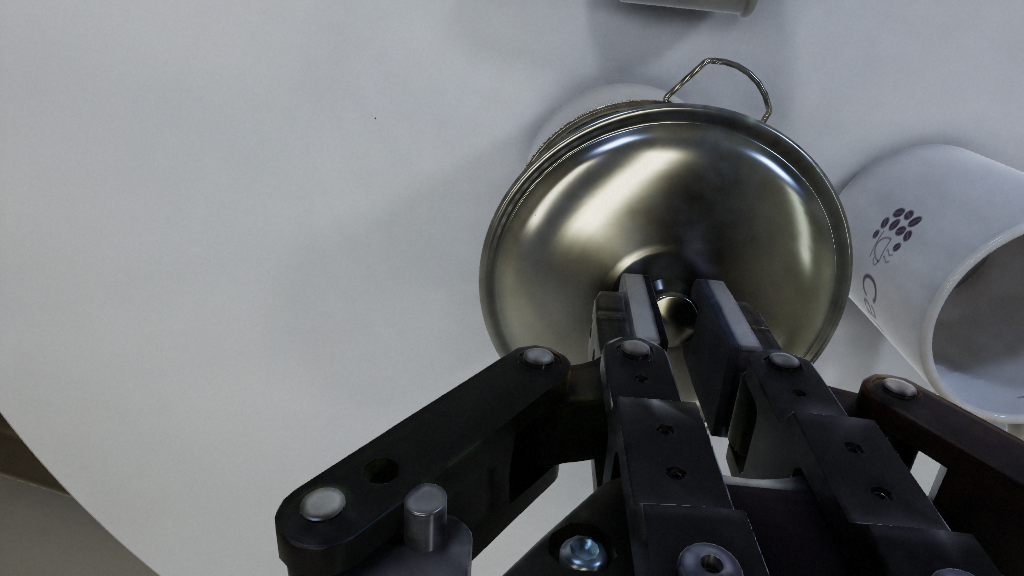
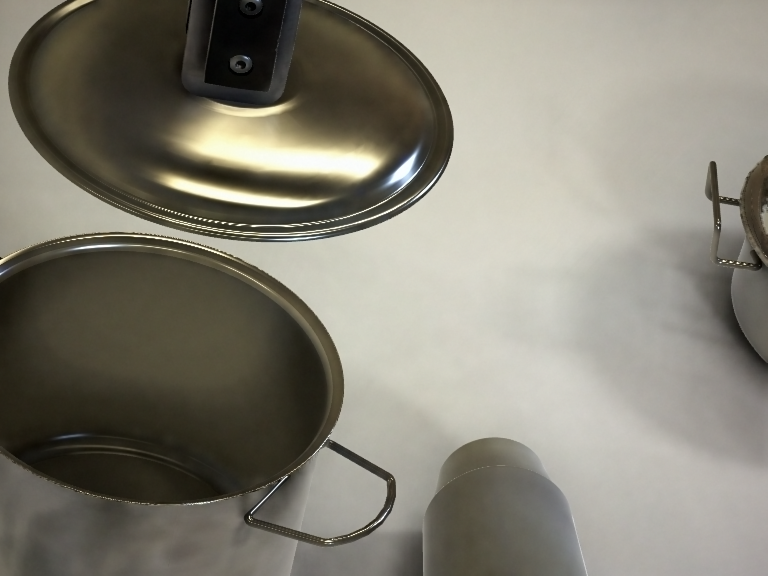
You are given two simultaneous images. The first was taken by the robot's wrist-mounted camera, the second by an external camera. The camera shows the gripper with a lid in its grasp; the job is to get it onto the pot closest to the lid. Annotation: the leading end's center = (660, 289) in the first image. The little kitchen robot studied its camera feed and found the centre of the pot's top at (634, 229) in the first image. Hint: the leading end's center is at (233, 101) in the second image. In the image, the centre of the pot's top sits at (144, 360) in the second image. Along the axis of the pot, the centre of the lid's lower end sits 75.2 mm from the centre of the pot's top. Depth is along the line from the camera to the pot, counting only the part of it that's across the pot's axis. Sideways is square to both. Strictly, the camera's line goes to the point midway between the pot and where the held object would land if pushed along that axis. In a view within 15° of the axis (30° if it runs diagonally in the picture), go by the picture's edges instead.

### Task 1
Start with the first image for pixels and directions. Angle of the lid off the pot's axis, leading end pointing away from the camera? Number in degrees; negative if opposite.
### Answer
0
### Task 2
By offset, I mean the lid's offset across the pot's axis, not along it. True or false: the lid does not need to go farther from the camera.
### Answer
False
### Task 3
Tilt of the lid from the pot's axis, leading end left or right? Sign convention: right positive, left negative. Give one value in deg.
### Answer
1
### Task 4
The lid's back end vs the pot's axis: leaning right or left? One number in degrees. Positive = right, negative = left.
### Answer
-1
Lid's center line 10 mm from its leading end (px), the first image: (665, 306)
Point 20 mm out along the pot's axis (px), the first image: (641, 248)
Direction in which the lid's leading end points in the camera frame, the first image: [0.07, -0.43, 0.90]
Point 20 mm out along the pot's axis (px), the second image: (155, 295)
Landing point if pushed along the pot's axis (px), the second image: (187, 358)
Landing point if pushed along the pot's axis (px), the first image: (631, 203)
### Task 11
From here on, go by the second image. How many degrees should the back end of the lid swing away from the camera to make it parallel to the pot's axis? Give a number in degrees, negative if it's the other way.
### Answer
0
